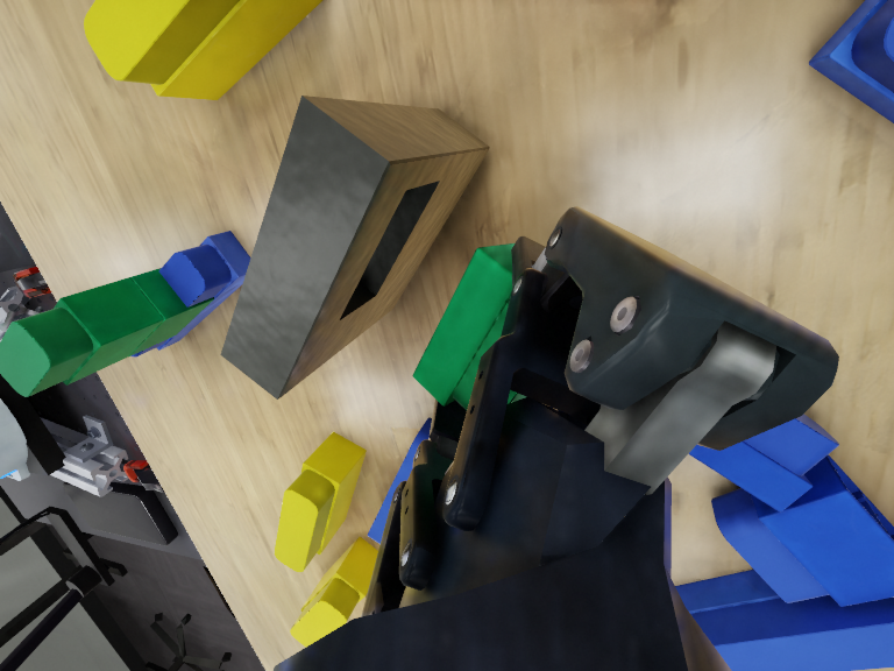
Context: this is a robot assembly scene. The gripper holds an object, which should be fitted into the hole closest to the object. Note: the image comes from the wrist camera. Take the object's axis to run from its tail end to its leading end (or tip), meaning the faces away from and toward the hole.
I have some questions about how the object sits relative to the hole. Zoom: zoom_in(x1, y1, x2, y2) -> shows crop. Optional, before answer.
zoom_in(270, 130, 580, 440)
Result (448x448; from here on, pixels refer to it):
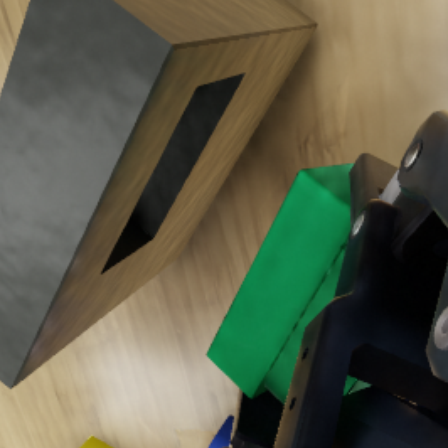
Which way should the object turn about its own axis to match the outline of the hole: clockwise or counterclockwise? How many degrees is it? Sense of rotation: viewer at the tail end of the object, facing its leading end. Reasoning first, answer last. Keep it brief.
Across its leading end, its midline runs from (238, 340) to (332, 164)
Matched to the hole, that would run from (237, 341) to (333, 164)
So it's rolled about 1° counterclockwise
Answer: clockwise, 1°
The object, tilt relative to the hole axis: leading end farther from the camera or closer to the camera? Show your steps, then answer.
If it were straight, the object would be seen about 88° from end-on
It's seen about 69° from end-on
Its tail end leans 88 - 69 = 19° closer to the camera, so its leading end points farther from the camera
Answer: farther
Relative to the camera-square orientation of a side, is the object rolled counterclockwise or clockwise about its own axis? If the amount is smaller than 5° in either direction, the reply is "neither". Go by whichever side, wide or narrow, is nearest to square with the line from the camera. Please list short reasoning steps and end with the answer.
Across its leading end, its midline runs from (238, 340) to (332, 164)
Square to the camera, that would run from (209, 346) to (354, 174)
So it's rolled about 31° counterclockwise
Answer: counterclockwise
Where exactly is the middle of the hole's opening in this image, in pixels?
(171, 176)
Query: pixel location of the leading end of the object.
(281, 261)
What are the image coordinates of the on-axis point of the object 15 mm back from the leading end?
(320, 294)
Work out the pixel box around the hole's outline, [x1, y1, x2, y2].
[99, 72, 246, 275]
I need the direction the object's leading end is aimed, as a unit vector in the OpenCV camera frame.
[-0.69, -0.62, 0.36]
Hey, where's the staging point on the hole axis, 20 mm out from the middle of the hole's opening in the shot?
(226, 219)
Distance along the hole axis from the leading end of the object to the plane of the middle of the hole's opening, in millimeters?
39.5 mm
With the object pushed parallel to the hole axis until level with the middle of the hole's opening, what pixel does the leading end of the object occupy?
(170, 176)
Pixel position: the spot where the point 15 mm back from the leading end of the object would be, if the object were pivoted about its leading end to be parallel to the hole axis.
(323, 294)
